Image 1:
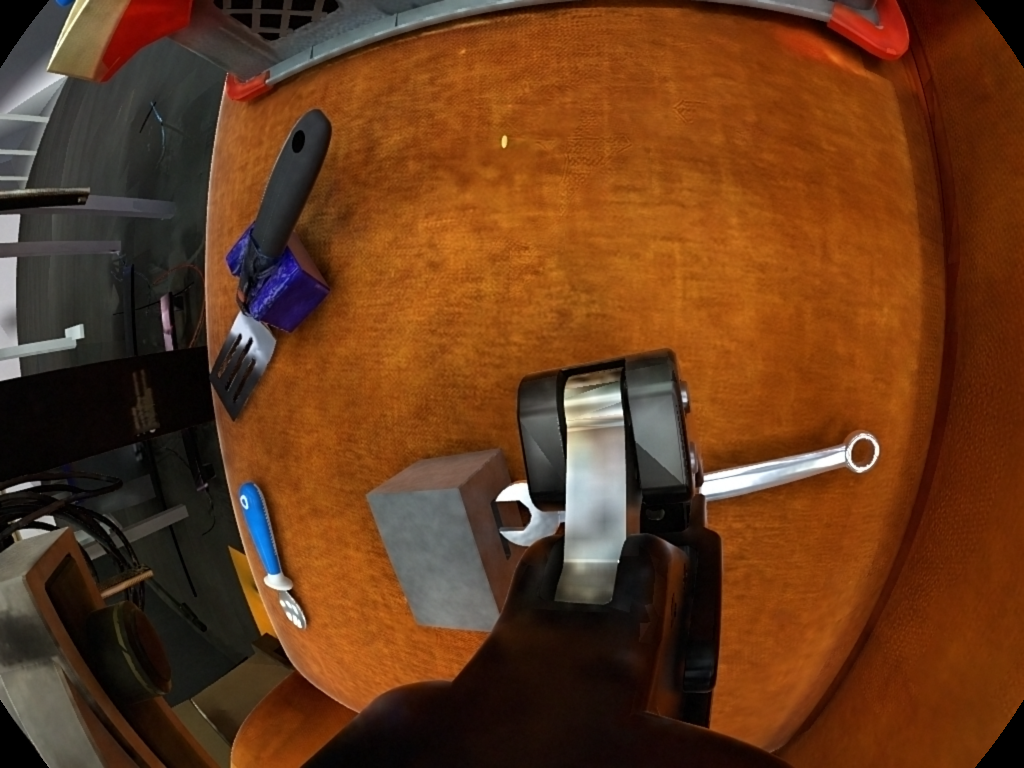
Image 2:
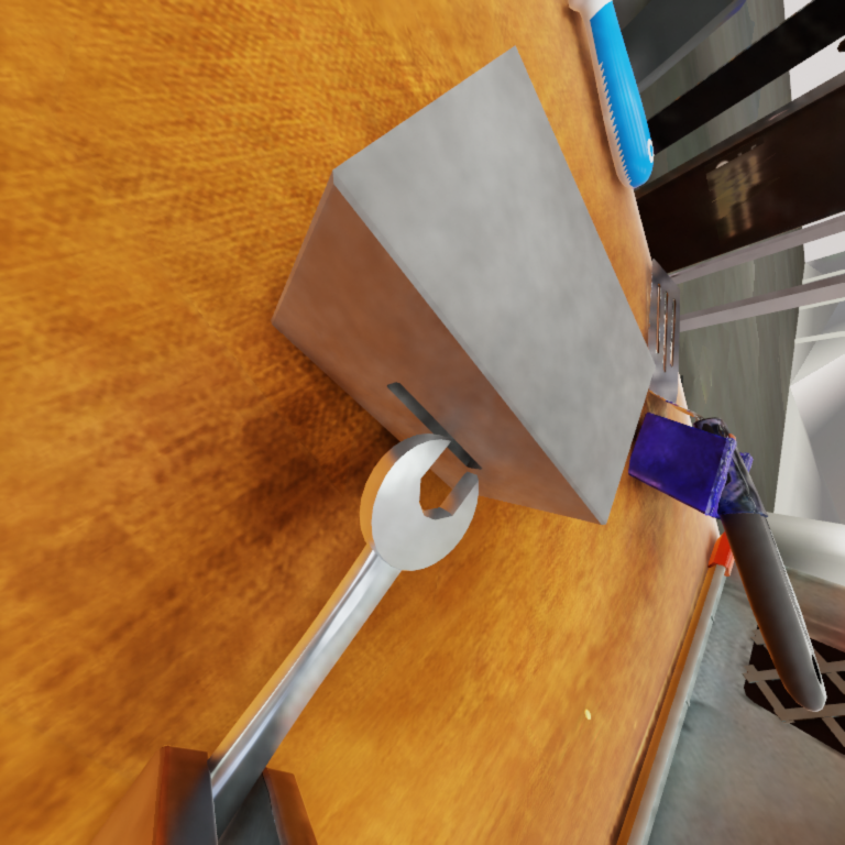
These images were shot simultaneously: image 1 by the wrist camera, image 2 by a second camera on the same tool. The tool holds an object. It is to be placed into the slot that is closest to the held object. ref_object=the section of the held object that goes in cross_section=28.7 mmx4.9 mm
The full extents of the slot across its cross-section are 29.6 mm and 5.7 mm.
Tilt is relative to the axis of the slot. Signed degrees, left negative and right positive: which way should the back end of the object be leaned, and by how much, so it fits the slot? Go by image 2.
+5°
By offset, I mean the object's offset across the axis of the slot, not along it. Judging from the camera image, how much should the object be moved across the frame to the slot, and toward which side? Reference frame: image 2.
6.9 mm toward the left
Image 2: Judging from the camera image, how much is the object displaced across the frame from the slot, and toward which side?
6.9 mm toward the right
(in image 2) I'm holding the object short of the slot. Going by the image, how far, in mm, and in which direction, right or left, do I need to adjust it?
6.9 mm, left
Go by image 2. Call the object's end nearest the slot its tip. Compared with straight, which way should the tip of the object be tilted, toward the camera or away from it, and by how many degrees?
Away from the camera, 4°
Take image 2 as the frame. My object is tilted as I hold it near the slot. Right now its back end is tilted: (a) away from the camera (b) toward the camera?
a
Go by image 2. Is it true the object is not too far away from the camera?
No
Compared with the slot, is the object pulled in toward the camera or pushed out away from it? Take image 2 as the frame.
Pushed out
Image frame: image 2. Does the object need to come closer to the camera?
Yes.
